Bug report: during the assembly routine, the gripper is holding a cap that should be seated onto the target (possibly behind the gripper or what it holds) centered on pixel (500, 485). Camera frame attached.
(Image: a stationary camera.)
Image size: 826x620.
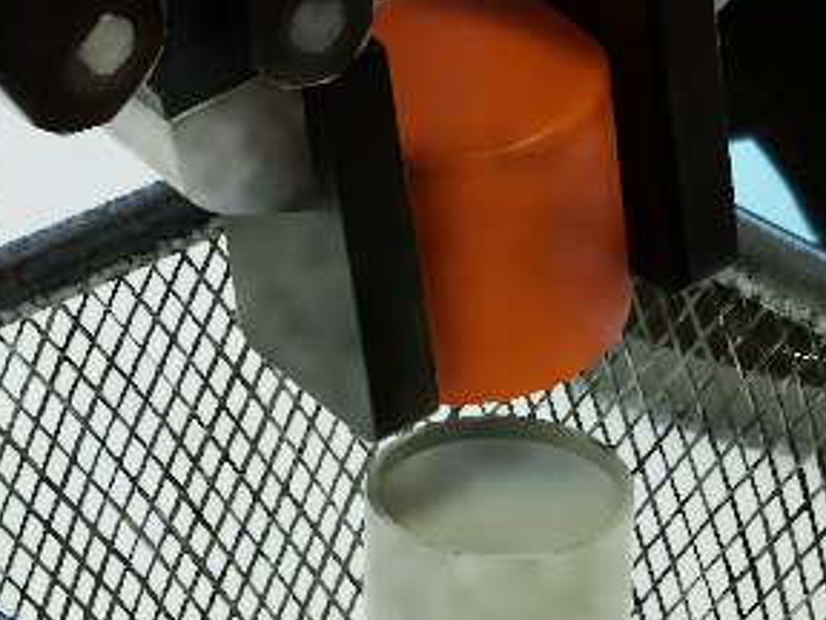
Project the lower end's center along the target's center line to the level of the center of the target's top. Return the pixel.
(469, 490)
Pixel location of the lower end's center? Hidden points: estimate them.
(473, 308)
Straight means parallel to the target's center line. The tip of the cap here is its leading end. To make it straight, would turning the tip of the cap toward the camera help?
Yes
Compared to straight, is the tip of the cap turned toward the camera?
No
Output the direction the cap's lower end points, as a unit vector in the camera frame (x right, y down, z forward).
[0.11, 0.82, 0.56]
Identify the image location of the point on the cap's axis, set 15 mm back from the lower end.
(457, 168)
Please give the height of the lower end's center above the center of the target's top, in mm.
18.6
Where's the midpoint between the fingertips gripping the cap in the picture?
(493, 309)
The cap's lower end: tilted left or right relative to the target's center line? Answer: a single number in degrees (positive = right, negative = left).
6
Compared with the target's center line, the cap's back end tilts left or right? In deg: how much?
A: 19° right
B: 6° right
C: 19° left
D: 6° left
D
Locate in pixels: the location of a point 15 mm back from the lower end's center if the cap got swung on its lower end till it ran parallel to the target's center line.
(476, 156)
